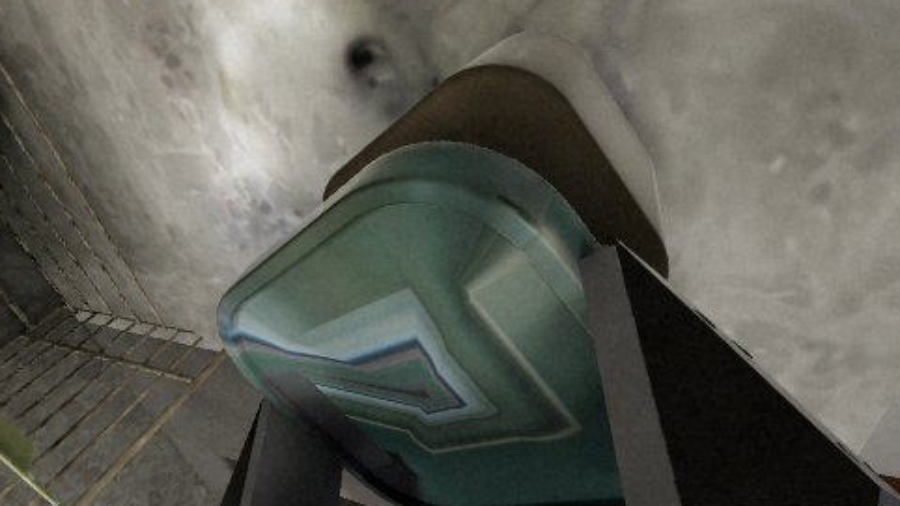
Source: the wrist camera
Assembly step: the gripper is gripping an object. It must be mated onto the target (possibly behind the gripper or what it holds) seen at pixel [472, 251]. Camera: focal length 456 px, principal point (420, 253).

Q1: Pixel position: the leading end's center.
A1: (441, 360)

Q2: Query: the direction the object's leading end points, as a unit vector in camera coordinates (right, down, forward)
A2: [0.36, -0.56, 0.75]

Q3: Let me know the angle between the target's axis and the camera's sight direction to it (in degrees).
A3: 38 degrees

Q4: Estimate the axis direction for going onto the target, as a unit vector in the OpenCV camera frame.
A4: [0.37, -0.56, 0.74]

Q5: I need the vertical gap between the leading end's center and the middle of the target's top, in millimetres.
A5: 39 mm

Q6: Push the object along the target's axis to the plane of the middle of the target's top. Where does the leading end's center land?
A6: (482, 268)

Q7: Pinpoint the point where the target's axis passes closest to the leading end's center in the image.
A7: (427, 341)

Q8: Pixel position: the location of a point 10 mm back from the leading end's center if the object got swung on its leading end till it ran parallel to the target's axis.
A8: (427, 391)

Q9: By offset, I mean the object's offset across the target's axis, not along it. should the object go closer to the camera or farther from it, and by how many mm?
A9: closer to the camera, 4 mm

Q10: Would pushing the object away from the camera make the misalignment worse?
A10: Yes

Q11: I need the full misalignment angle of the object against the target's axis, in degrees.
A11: 0 degrees
